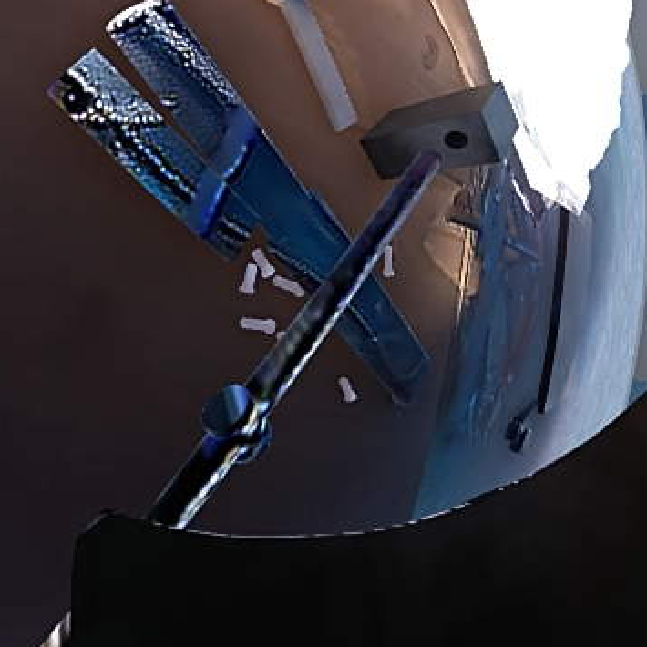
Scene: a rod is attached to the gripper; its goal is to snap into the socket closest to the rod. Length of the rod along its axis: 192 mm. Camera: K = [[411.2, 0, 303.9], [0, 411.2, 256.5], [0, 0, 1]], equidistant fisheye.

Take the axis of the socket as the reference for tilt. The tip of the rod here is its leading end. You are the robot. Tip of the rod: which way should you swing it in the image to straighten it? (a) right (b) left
a
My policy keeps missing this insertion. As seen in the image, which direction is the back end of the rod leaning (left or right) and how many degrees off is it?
Right, 2 degrees
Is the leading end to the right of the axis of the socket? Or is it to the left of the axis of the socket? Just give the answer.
Left
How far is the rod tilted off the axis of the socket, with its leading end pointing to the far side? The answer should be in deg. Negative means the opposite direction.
3
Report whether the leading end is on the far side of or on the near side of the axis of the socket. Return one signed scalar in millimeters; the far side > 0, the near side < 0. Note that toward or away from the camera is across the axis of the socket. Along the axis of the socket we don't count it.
-3
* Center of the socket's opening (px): (456, 140)
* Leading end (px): (429, 157)
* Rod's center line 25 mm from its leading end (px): (400, 202)
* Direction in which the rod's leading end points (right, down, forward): [0.54, -0.67, 0.51]
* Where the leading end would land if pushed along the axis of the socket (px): (451, 129)
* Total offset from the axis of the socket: 5 mm
